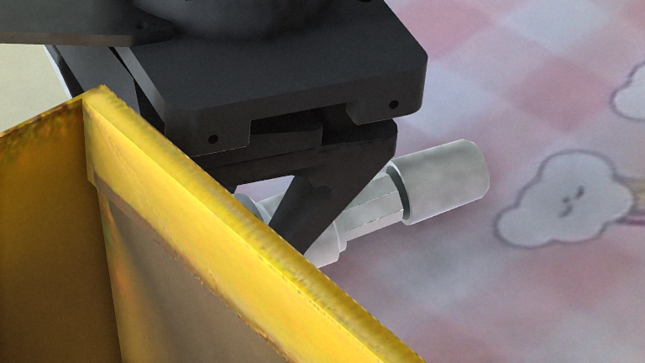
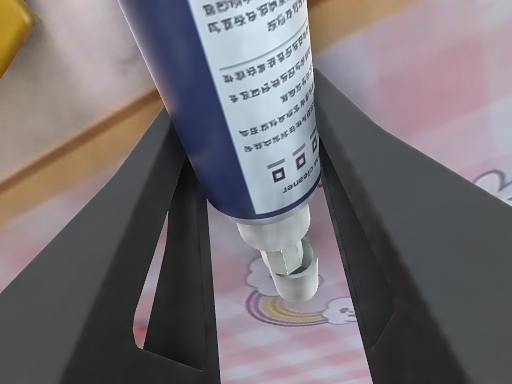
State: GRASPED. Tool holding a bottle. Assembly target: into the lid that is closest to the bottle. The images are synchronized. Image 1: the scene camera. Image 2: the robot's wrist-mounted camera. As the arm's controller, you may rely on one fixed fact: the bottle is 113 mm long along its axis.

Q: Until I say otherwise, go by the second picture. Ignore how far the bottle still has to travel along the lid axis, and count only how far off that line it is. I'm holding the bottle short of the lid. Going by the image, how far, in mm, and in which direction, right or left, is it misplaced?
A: 3 mm, left

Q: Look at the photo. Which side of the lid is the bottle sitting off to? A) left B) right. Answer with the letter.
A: A

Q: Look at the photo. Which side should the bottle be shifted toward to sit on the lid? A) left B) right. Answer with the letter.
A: B

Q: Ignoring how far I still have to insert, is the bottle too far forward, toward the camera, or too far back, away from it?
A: It's too far forward.

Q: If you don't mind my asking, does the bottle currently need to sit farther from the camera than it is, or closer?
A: farther

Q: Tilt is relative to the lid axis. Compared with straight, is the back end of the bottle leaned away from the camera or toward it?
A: Away from the camera
